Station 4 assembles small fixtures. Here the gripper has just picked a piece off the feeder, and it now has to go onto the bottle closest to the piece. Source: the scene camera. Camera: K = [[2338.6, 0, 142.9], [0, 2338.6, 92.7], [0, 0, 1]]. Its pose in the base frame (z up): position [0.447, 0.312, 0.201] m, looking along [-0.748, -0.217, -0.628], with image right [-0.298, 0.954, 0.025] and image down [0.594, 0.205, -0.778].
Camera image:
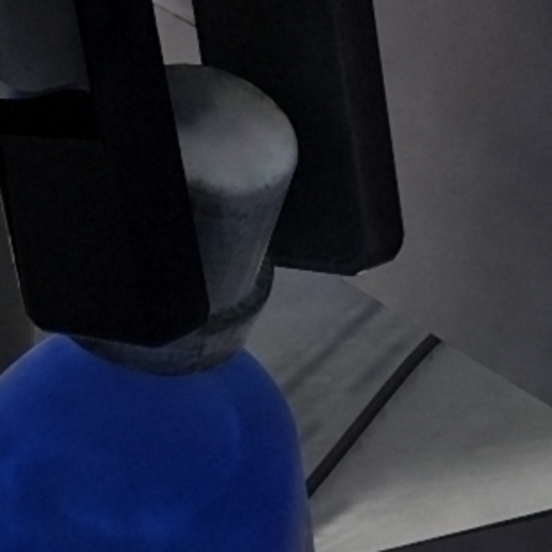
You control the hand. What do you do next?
Swing the piece's back end 14° to the left and 2° further from the camera, pivoting on its bottom. Move the piece 7 mm nearer to the camera. Then push it straight on.

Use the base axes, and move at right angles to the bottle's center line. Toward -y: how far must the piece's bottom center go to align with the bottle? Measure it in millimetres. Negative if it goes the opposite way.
-1

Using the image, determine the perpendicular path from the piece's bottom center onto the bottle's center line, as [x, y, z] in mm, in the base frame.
[6.9, 0.9, 0.0]

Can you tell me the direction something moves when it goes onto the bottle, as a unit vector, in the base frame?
[0.00, 0.00, -1.00]

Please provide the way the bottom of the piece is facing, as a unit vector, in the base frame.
[0.03, -0.25, -0.97]
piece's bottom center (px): (143, 288)
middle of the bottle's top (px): (130, 382)
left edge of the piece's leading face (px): (29, 264)
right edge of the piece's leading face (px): (255, 311)
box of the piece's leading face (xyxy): [29, 203, 254, 378]
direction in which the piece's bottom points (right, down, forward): [-0.27, 0.72, 0.64]
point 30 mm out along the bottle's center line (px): (137, 172)

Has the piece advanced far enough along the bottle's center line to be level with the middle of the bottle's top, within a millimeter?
no
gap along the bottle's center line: 8 mm
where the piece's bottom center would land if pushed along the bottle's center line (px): (141, 338)
